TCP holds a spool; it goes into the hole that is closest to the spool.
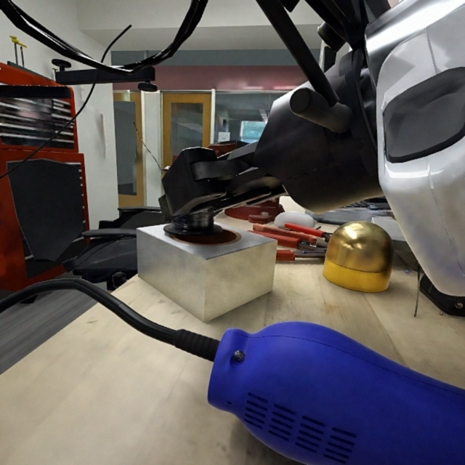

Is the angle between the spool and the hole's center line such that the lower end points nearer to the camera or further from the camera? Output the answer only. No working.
nearer

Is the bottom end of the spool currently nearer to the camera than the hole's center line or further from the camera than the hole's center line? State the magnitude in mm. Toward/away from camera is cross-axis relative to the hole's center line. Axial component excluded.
Hard to tell from this view: probably between 1.0 mm nearer and 14.0 mm further. A closer look or another angle would help.

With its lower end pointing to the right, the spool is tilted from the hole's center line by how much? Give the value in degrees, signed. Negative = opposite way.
1

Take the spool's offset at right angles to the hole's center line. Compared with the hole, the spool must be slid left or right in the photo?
Right

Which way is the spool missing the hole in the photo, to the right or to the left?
It's missing it to the left.

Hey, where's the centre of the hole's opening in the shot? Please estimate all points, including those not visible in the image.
[205, 234]

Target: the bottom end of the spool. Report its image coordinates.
[193, 229]

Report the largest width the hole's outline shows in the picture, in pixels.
63 px

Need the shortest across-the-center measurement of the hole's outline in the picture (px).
17 px

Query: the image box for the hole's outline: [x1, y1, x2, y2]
[173, 227, 236, 244]

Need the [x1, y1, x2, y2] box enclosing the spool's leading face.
[163, 223, 222, 236]

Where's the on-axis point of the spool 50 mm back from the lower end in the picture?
[193, 175]

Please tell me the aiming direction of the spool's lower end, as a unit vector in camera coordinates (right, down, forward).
[-0.04, 0.97, 0.23]

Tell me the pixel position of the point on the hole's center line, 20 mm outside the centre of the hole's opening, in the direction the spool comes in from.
[206, 213]

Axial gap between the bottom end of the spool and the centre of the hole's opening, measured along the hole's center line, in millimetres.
3.1 mm

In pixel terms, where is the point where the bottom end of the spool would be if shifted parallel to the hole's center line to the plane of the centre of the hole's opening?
[193, 232]

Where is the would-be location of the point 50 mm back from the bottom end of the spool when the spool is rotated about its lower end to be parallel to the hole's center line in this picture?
[194, 175]

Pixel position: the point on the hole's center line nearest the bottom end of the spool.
[205, 231]
